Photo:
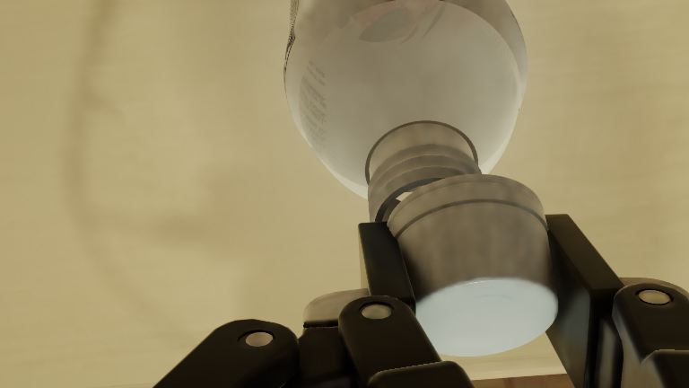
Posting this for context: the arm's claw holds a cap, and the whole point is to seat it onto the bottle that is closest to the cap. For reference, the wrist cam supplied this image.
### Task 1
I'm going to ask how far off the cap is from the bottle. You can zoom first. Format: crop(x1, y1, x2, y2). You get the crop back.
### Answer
crop(370, 118, 640, 388)
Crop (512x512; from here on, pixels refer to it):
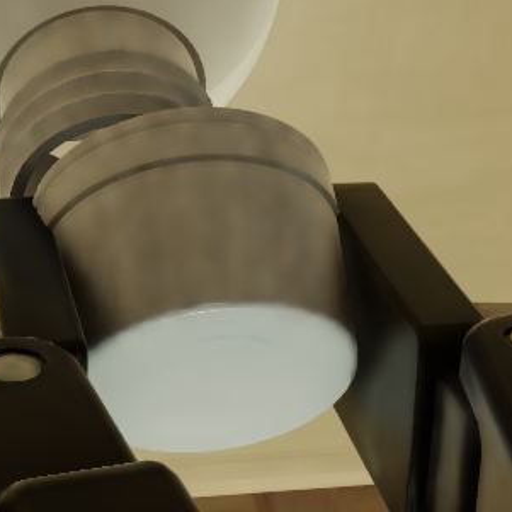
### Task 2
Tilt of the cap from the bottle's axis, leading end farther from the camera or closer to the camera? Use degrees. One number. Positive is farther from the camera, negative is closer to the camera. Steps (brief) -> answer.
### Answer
If it were straight, the cap would be seen about 41° from end-on
It's seen about 54° from end-on
Its back end leans 54 - 41 = 13° farther from the camera, so its leading end points closer to the camera
So: -13
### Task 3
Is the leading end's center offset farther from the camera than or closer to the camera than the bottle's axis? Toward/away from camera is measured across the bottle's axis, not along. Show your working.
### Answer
Leading end at [178, 202], bottle at [118, 202]
Gap along the axis ≈ 5.1 mm
Pushed straight on, it lands at [172, 173]
Its miss has a component of 17.5 px closer to the camera
Scale that way ≈ 6.77 px/mm
Offset = 17.5 / 6.77 = 2.6 mm
So: Closer
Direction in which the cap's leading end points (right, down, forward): [-0.05, -0.77, 0.63]
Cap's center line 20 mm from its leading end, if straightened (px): [208, 329]
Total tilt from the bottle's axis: 13°
